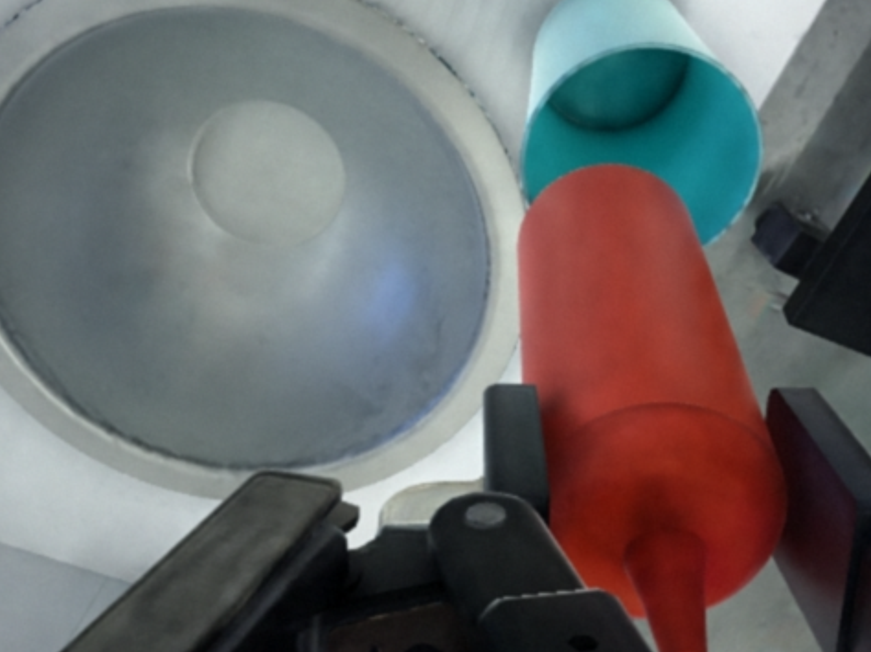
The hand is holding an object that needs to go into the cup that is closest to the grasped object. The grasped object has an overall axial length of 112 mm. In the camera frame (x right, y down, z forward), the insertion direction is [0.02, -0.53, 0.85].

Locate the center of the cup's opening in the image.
(641, 162)
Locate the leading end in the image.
(604, 243)
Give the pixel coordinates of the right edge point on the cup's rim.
(758, 132)
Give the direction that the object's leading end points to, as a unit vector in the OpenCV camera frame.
[0.03, -0.52, 0.85]
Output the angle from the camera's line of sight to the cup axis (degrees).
24 degrees
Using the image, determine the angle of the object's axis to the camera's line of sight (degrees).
26 degrees
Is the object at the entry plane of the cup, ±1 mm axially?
no
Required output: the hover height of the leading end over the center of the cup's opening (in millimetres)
16 mm
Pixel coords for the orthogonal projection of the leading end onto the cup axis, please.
(650, 195)
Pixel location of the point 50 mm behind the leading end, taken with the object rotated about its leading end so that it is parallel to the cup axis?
(631, 383)
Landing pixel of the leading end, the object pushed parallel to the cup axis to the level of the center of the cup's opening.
(597, 208)
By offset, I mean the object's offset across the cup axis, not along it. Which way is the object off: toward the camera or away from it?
Away from the camera, 8 mm.
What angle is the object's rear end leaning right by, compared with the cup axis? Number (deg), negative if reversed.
0
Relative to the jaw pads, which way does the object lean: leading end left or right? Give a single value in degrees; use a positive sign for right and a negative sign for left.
1
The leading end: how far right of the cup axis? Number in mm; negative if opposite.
-11
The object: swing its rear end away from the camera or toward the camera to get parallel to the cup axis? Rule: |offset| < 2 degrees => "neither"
neither
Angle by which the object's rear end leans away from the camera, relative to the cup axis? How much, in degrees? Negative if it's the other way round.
-1
